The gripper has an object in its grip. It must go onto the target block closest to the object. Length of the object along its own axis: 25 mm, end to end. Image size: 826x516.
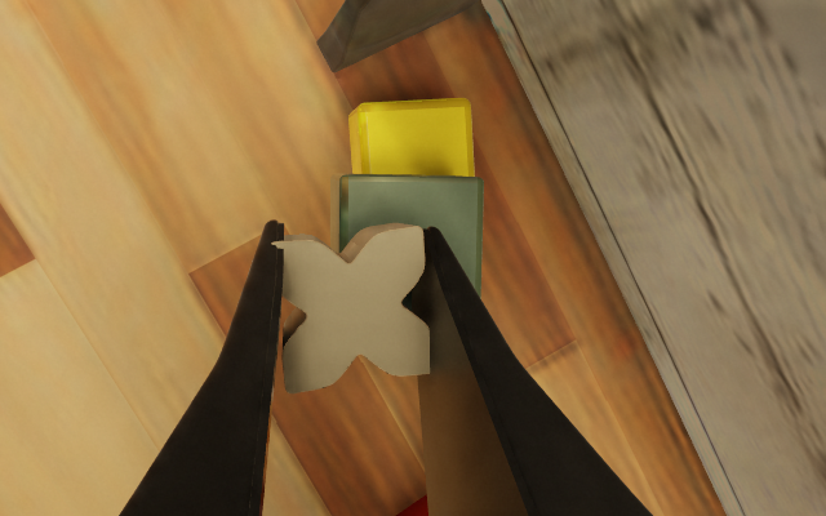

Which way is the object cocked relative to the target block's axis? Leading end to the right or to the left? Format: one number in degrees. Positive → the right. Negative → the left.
0

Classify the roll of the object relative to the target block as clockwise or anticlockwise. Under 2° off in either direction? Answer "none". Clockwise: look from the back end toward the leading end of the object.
anticlockwise

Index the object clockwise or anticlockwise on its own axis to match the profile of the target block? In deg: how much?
clockwise, 7°

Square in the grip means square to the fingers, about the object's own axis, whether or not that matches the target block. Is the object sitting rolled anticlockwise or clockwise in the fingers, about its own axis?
anticlockwise

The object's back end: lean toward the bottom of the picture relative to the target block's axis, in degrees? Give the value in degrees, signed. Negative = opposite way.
-3

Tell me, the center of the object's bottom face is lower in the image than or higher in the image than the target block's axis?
lower

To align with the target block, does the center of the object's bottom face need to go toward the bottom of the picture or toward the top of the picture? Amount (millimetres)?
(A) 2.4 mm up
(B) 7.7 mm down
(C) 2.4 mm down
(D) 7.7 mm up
D
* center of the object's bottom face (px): (343, 292)
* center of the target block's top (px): (413, 249)
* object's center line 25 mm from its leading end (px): (354, 309)
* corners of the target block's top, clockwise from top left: (340, 174), (486, 176), (482, 319), (339, 322)
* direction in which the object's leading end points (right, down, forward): [-0.17, -0.07, 0.98]
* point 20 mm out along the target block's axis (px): (432, 261)
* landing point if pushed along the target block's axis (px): (341, 288)
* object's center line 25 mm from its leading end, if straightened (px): (355, 317)
